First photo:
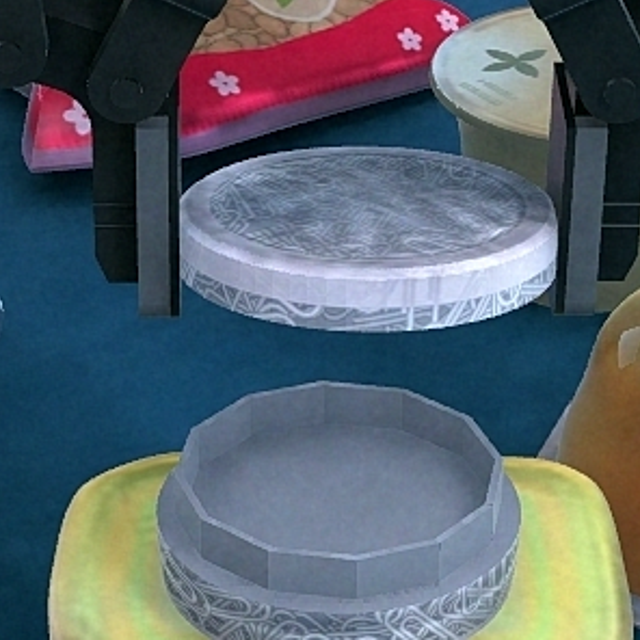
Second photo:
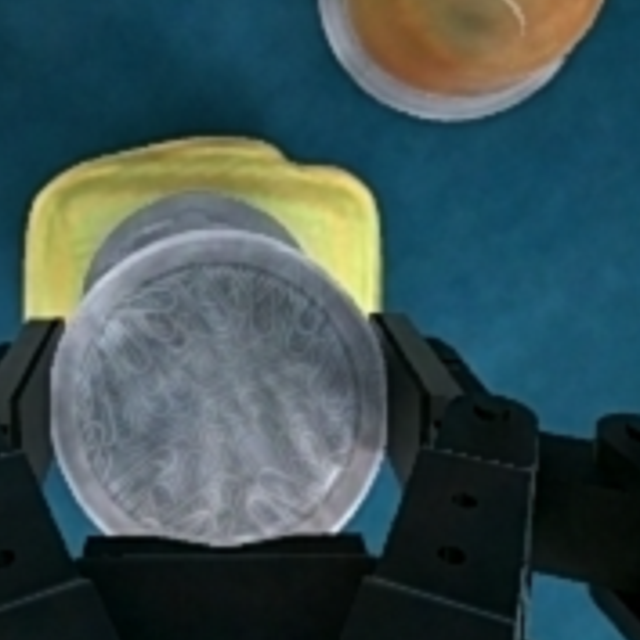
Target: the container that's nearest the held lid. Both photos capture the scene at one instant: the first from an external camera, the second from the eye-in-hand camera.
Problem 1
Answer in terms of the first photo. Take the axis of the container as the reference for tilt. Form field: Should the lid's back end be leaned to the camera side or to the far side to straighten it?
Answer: The back end should be leaned 8° to the camera side.
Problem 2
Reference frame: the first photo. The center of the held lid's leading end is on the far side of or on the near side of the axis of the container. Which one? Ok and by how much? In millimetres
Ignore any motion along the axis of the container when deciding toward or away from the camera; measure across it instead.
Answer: far side, 1 mm
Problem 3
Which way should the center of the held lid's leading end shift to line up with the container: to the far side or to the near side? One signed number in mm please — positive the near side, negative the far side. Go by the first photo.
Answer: 1
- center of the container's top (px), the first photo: [339, 466]
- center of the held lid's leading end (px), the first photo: [367, 261]
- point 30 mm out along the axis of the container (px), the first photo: [342, 312]
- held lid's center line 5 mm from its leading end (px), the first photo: [367, 232]
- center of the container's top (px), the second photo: [199, 323]
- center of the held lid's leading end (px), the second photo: [217, 388]
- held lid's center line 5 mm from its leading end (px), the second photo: [218, 396]
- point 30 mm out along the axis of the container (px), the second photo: [197, 371]
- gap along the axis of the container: 40 mm
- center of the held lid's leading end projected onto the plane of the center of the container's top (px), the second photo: [215, 321]
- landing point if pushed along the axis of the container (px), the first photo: [363, 464]
